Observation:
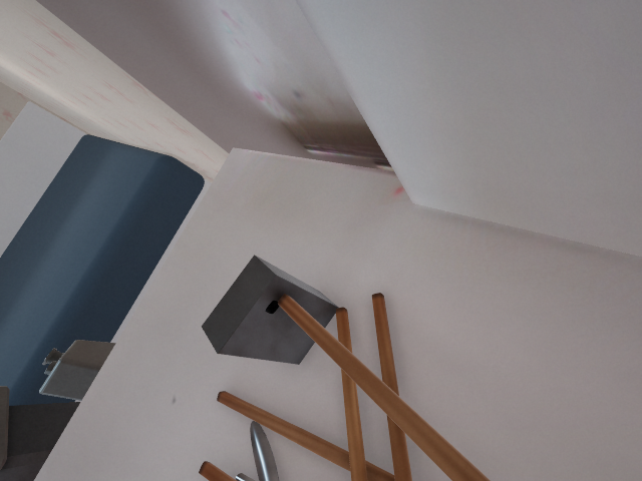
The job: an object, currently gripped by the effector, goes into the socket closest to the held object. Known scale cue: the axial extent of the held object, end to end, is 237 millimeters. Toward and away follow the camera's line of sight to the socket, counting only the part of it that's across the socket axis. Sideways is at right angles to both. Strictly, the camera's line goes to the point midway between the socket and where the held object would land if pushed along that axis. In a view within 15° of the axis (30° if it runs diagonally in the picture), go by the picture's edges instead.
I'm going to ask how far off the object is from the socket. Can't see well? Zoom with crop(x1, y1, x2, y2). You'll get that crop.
crop(230, 250, 340, 360)
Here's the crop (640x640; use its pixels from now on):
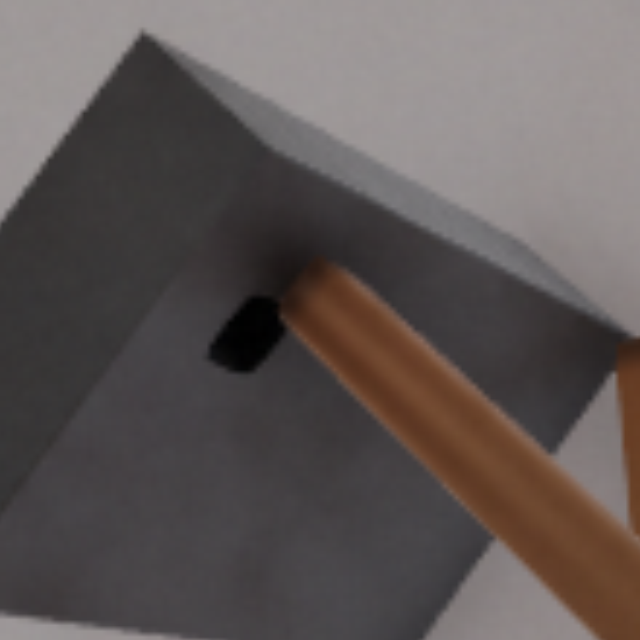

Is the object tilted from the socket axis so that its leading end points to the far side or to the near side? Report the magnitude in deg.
Far side, 3.8°

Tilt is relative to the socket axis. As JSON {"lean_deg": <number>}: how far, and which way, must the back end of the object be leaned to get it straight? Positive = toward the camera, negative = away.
{"lean_deg": -3.8}

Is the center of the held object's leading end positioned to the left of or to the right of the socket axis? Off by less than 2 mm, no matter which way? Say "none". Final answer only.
Right

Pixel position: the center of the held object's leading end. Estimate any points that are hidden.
(313, 292)

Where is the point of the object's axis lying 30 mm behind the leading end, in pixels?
(494, 466)

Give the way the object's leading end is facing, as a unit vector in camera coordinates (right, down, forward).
[-0.63, -0.37, 0.69]

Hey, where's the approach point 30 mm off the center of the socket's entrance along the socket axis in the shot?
(431, 529)

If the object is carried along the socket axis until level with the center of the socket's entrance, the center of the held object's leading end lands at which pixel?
(306, 285)

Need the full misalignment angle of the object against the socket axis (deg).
3.8°
